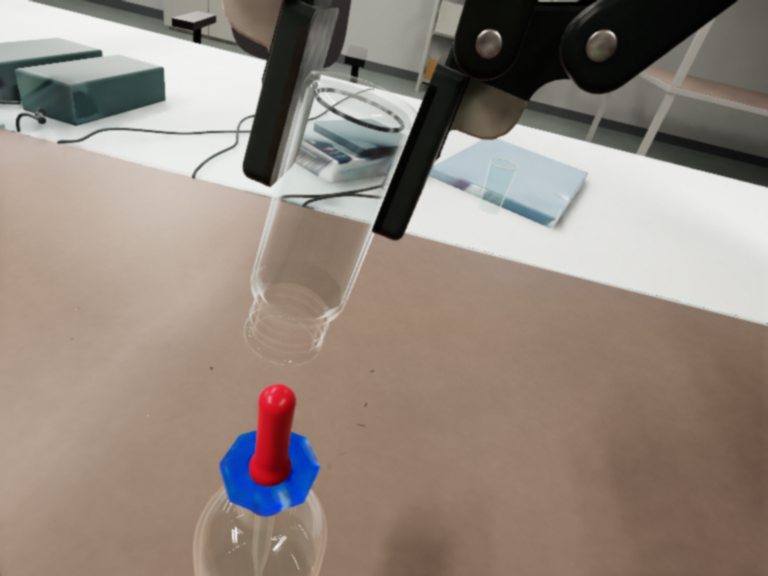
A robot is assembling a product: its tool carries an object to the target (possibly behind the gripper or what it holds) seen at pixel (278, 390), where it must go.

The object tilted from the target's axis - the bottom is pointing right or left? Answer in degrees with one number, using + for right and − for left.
-9.4

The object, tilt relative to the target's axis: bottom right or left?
Left

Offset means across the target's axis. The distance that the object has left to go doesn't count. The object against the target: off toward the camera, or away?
toward the camera

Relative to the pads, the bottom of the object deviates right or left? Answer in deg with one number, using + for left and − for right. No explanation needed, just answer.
+0.1
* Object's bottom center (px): (282, 338)
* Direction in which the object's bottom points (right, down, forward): [-0.35, 0.78, 0.52]
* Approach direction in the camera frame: [-0.20, 0.81, 0.55]
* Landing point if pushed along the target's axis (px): (276, 401)
